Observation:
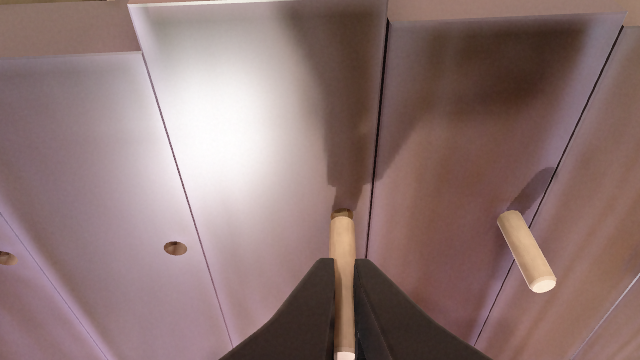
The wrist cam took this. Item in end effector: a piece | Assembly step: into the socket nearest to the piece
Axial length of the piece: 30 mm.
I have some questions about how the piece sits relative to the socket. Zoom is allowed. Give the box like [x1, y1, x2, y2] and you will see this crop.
[230, 180, 400, 350]
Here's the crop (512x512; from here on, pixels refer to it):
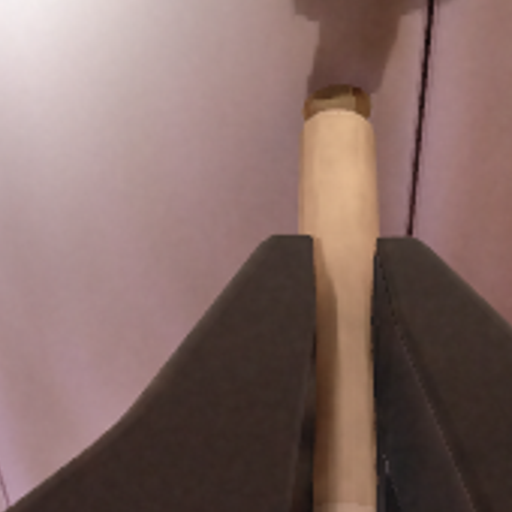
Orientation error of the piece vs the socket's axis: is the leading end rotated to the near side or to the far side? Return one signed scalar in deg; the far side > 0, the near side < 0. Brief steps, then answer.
If it were straight, the piece would be seen about 49° from end-on
It's seen about 54° from end-on
Its rear end leans 54 - 49 = 5° to the far side, so its leading end points to the near side
=> -5
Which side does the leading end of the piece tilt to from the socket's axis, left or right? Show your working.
Leading end at (337, 127)
20 mm back along its center line: (340, 377)
If it were straight, that would be at (372, 362)
The difference has a component of 33.5 px left
At about 15.46 px/mm, that's 33.5 / 15.46 = 2.2 mm
Its rear end leans asin(2.2 / 20) = 6° that way, so its leading end points right
=> right
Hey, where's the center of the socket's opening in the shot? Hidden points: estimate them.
(337, 108)
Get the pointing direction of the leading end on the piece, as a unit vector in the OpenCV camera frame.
[0.02, -0.75, 0.66]
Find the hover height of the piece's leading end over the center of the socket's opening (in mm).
2.4 mm
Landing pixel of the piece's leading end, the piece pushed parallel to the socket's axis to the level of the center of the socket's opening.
(333, 104)
